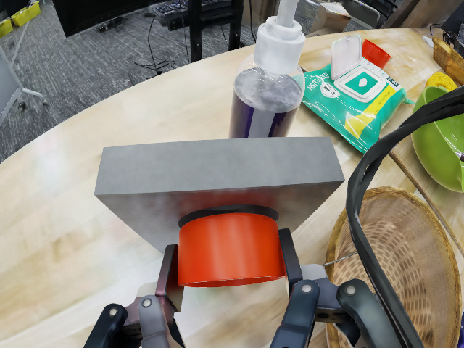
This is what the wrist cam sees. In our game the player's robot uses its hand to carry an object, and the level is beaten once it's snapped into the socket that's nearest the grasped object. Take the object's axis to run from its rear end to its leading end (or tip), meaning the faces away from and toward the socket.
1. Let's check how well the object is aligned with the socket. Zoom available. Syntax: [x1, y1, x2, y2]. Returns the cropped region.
[130, 148, 330, 348]
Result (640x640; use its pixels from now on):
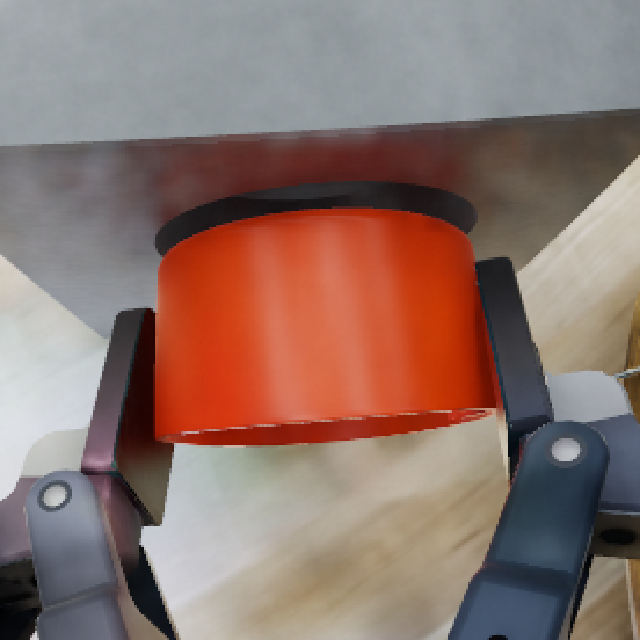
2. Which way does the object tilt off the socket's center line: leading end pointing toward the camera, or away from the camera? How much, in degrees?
Away, 1 degree
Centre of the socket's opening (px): (316, 241)
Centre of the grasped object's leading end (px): (315, 259)
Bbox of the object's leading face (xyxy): [161, 203, 469, 298]
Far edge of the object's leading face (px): (318, 296)
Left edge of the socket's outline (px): (158, 252)
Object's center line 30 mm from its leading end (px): (328, 415)
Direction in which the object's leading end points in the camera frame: [-0.08, -0.86, 0.50]
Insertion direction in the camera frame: [-0.09, -0.87, 0.48]
